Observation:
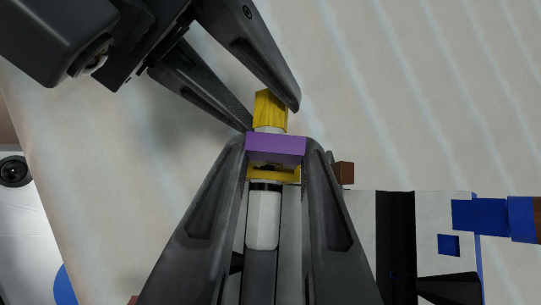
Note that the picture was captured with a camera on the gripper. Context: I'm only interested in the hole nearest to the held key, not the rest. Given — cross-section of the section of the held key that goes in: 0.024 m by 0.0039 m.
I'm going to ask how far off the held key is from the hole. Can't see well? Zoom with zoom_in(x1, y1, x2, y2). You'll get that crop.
zoom_in(210, 90, 340, 220)
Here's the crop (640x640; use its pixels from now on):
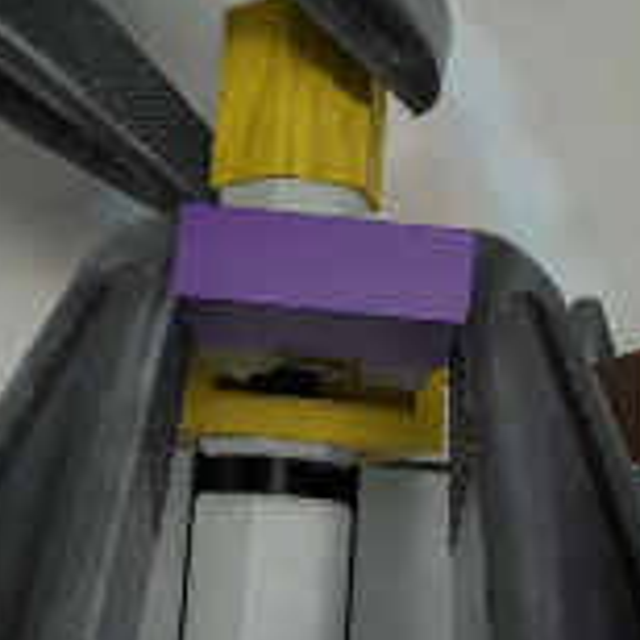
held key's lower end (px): (317, 368)
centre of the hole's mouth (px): (318, 378)
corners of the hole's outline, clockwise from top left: (216, 338), (420, 362), (417, 416), (211, 394)
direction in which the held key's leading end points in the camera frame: [0.00, 0.24, 0.97]
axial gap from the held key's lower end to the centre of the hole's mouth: 6 mm
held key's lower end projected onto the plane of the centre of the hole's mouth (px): (301, 374)
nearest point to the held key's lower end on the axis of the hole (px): (334, 371)

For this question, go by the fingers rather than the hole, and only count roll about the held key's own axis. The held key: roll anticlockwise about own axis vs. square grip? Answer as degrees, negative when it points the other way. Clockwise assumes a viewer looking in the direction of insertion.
-1

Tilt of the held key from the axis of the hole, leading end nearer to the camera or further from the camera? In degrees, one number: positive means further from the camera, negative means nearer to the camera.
15

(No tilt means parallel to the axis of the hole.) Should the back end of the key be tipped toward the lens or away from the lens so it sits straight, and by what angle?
Away from the lens, 15°

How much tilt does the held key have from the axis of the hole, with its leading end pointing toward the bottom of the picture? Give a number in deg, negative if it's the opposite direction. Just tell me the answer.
10

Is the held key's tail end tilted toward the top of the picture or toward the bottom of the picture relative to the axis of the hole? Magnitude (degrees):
10 degrees up

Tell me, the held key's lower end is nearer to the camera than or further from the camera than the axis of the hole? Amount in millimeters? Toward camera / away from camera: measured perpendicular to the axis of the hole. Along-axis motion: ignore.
2 mm nearer

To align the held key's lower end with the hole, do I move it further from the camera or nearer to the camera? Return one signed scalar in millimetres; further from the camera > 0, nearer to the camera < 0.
2

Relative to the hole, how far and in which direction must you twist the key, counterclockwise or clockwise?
Twist it 2° counterclockwise.

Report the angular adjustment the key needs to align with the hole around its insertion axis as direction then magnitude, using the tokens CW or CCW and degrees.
CCW 2
